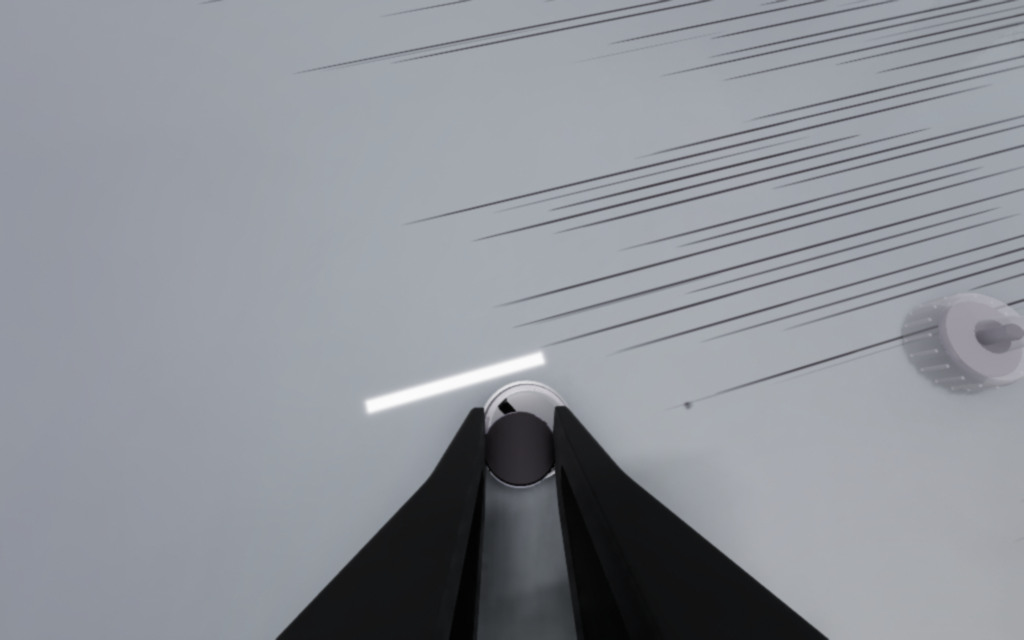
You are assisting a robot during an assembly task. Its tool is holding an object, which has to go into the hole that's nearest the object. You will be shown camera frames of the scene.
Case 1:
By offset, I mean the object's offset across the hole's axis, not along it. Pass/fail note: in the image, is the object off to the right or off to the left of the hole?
Off to the left
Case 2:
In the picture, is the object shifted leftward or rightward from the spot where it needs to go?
It's shifted leftward.
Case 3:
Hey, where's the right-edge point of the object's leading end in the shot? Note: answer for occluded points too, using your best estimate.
(556, 449)
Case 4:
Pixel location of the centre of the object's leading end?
(519, 450)
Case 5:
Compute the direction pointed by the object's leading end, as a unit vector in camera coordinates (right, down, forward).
[-0.01, 0.56, 0.83]
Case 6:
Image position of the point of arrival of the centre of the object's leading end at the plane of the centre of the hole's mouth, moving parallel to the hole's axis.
(519, 449)
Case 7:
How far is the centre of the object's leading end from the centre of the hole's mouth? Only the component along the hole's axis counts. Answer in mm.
Hard to tell from nearly end-on: probably 2 to 15 mm. A look from the side would settle it.
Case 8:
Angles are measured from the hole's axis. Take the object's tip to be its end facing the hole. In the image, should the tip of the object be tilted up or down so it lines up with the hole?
up
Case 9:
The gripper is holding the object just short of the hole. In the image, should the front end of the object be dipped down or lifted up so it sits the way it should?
up
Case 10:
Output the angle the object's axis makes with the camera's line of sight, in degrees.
17
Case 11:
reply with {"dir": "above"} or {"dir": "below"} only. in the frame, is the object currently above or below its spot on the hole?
{"dir": "below"}
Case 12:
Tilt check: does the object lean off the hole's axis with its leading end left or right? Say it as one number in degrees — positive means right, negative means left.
+1
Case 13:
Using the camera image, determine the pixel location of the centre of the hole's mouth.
(528, 429)
